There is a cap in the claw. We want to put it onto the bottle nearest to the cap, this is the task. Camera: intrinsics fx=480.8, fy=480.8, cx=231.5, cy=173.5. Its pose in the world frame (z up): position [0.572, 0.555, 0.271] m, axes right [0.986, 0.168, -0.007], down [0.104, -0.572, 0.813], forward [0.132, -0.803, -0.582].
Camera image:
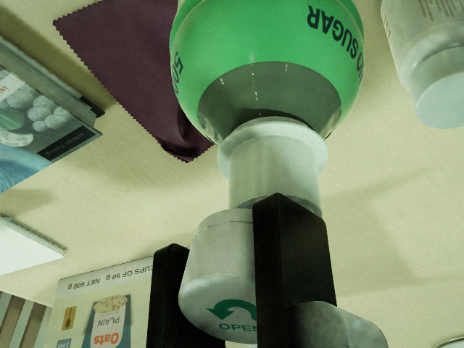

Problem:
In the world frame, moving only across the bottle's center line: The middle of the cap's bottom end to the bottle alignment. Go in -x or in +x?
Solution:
+x
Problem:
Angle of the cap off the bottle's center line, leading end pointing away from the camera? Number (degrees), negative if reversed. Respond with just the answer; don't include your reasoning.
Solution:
12
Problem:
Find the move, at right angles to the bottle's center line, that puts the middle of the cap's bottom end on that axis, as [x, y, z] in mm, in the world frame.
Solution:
[5.7, 6.7, 0.0]
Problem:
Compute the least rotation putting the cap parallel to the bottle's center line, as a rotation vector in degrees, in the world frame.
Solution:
[10, 12, 0]
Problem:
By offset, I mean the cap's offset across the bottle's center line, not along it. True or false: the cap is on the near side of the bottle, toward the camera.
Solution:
False
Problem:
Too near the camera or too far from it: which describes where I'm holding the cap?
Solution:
Too far from it.
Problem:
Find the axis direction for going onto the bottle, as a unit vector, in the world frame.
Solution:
[0.00, 0.00, -1.00]
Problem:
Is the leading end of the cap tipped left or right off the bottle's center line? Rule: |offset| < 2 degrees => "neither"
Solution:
right
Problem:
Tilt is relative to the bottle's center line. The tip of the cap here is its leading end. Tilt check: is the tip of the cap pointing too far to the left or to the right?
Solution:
right
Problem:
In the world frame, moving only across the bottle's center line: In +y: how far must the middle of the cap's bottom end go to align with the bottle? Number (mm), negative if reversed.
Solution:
7
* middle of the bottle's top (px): (275,220)
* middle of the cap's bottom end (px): (249,247)
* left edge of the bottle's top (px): (228,221)
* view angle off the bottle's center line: 60 degrees
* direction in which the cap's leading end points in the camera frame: [0.18, -0.67, 0.72]
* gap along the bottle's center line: 5 mm
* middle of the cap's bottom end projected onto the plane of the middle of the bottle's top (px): (249,230)
